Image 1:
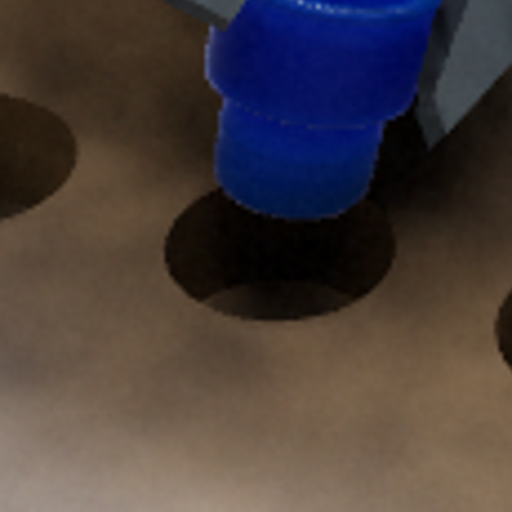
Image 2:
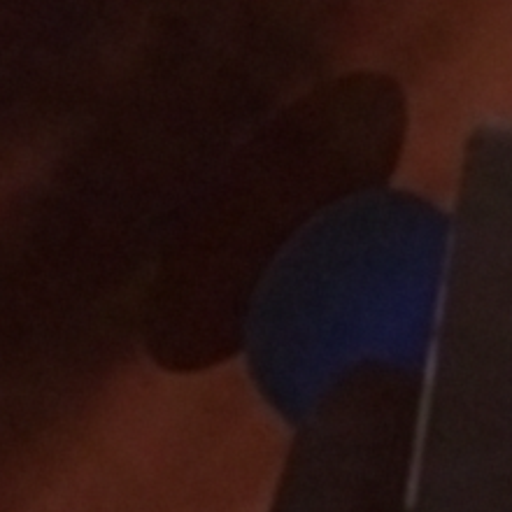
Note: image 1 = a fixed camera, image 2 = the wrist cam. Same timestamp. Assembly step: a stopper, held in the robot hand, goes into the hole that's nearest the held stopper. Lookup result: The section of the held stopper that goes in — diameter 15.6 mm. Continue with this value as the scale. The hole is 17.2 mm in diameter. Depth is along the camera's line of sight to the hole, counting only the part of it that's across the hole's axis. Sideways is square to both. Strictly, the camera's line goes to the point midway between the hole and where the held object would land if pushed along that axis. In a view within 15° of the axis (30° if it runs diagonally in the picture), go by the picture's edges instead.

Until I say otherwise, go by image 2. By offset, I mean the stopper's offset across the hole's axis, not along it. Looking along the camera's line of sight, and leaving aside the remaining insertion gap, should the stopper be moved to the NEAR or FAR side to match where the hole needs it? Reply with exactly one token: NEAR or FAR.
FAR

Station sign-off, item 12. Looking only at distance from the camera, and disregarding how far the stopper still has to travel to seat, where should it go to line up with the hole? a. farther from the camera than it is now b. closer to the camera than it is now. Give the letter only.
a

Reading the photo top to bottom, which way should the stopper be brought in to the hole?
Toward the top

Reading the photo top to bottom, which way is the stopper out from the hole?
Toward the bottom

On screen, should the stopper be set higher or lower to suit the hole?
higher

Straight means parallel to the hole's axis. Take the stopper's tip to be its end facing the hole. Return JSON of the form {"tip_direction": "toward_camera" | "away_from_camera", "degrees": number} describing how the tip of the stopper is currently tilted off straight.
{"tip_direction": "away_from_camera", "degrees": 11}

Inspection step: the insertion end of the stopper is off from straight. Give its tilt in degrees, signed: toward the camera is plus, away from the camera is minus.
-11°
